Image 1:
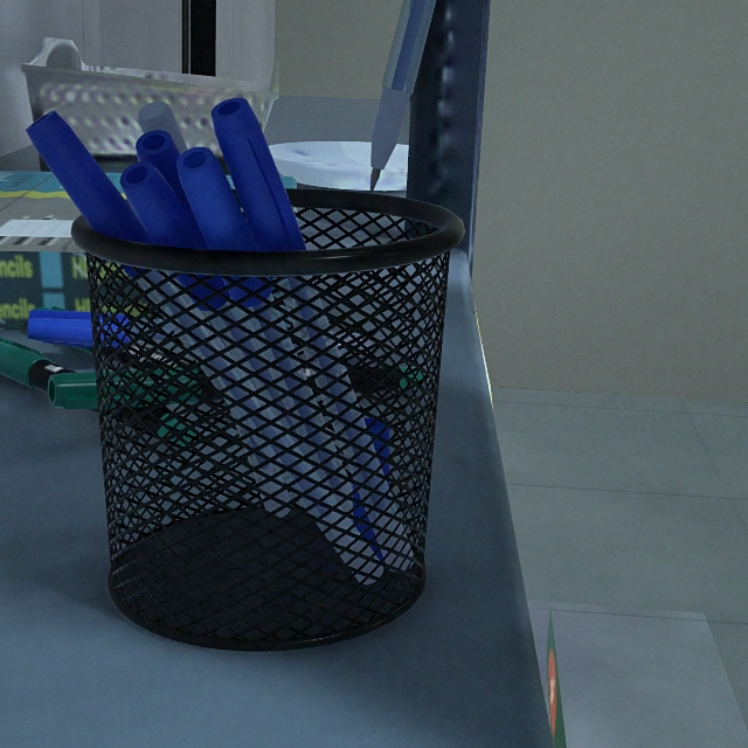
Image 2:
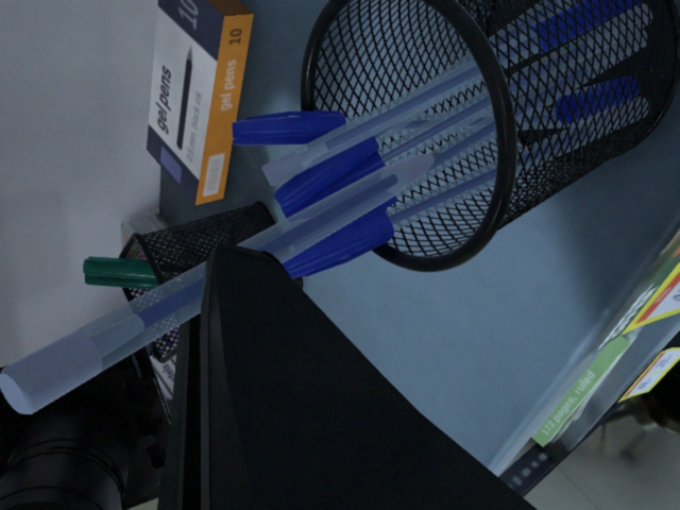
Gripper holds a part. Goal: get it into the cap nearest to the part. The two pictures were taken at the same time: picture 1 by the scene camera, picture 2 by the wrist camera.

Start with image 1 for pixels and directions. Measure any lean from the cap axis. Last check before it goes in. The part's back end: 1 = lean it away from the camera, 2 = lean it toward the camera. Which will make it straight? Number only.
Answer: 2
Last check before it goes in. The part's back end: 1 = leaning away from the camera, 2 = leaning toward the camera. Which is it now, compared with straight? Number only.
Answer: 1
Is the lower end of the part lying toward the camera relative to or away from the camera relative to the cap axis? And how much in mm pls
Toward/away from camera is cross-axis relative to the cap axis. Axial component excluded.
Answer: 0 mm
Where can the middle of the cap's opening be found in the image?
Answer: (371, 422)
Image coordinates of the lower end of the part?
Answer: (370, 192)
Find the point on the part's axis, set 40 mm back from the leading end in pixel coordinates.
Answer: (412, 27)
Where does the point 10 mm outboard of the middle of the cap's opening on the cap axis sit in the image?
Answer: (371, 385)
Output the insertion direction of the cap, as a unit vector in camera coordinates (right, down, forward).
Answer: [-0.01, 0.96, 0.29]
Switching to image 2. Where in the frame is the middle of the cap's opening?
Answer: (566, 109)
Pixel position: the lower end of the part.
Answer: (439, 153)
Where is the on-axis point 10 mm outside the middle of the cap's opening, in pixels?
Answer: (547, 116)
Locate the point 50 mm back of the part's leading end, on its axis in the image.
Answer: (334, 212)
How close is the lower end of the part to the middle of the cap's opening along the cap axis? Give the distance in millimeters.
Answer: 59 mm
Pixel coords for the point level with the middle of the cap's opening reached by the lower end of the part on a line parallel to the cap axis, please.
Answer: (564, 109)
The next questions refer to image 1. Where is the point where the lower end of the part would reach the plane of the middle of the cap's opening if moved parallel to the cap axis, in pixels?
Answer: (368, 423)
